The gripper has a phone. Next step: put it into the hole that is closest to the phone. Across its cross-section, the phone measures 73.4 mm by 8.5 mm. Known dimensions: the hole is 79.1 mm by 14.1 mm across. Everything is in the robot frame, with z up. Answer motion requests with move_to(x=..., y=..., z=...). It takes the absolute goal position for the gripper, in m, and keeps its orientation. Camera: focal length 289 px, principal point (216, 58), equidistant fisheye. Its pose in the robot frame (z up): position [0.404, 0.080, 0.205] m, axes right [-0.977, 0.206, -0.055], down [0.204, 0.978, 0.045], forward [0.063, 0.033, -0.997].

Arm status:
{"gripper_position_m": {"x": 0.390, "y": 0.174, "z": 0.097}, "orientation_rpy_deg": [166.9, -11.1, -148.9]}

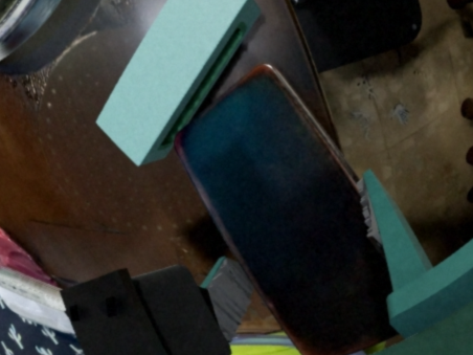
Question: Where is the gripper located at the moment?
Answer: {"x": 0.390, "y": 0.174, "z": 0.097}

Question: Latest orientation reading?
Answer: [166.9, -11.1, -148.9]
